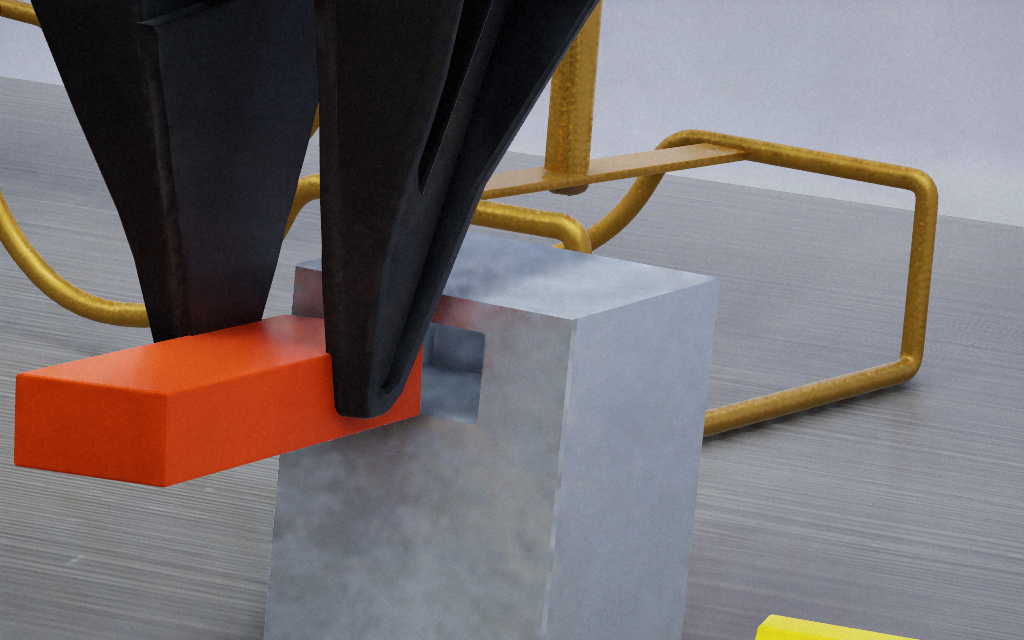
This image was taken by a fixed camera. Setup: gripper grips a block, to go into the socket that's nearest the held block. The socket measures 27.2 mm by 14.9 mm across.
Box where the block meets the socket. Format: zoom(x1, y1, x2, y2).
zoom(20, 40, 620, 640)
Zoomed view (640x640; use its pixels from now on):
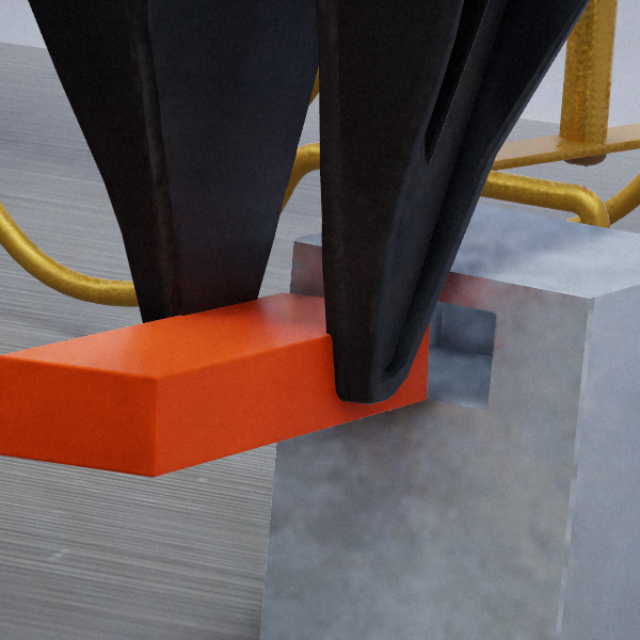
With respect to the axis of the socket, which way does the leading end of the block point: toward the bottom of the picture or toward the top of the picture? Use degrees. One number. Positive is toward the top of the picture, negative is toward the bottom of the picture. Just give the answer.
-1
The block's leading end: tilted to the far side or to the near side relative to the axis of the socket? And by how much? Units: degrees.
Far side, 1°
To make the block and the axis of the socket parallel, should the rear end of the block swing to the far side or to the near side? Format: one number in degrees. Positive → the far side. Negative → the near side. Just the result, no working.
+1
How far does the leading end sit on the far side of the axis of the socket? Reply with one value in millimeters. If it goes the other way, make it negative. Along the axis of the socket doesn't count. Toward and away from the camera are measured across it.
+9
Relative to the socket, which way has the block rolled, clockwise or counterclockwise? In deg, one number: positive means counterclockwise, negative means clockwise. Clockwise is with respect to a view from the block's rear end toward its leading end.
+4
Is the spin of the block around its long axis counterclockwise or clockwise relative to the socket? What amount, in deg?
Counterclockwise, 4°
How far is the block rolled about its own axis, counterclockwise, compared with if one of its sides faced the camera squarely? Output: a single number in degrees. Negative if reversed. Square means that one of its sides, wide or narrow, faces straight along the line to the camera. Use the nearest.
-19
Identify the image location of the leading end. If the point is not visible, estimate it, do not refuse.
(354, 345)
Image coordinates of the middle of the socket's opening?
(412, 345)
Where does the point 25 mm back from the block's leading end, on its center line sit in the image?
(269, 367)
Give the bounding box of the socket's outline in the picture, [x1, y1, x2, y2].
[329, 281, 496, 411]
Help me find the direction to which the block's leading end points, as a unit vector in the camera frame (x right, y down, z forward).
[0.45, -0.11, 0.88]
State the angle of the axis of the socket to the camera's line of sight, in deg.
30°
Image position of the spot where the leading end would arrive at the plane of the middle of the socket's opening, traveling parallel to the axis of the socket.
(358, 344)
